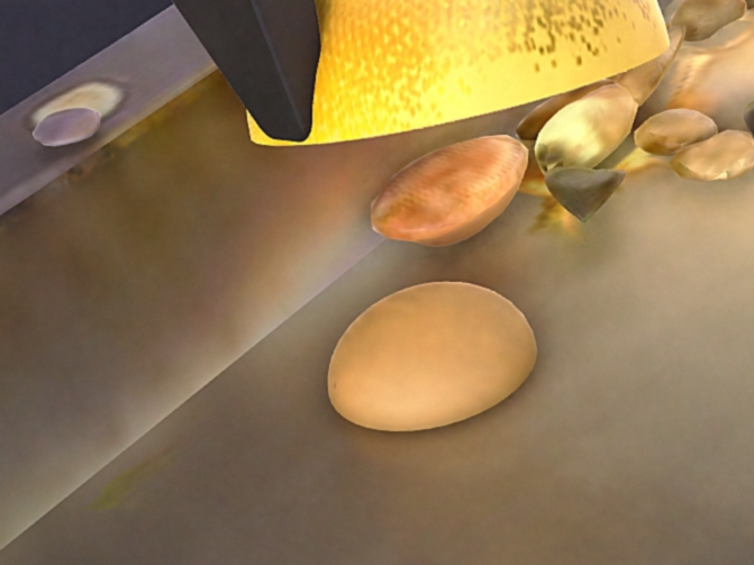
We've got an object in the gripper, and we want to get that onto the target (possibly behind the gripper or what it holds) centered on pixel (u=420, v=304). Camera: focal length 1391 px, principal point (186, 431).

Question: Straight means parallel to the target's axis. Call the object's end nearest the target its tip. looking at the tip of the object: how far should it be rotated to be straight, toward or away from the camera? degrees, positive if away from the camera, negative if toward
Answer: +19°

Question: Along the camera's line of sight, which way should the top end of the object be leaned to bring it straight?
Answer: Toward the camera

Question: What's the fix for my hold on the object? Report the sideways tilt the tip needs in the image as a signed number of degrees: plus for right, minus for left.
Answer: -2°

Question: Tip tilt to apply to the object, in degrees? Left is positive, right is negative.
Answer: +2°

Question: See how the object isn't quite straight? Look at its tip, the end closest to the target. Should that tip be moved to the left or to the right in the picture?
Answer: Left

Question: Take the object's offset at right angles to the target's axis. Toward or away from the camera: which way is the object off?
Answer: Away from the camera

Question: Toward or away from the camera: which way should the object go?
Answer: Toward the camera

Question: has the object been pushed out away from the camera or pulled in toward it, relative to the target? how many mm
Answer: pushed out away from the camera, 2.2 mm

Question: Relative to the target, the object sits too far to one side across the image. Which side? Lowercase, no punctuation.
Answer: right

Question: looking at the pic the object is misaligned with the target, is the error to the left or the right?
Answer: to the right

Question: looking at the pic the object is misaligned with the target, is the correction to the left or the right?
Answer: to the left
